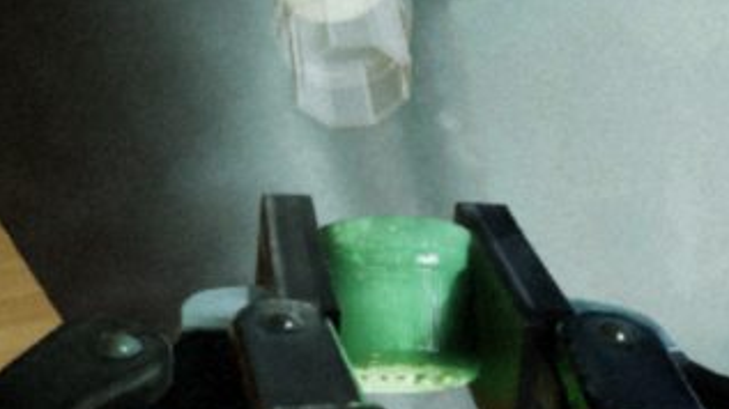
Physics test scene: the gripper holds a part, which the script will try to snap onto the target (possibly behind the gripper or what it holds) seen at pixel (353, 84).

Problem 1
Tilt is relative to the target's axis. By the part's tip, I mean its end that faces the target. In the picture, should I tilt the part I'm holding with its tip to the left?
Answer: Yes
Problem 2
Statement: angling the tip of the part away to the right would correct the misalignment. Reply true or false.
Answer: false
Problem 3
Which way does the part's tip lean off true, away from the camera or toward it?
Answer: Toward
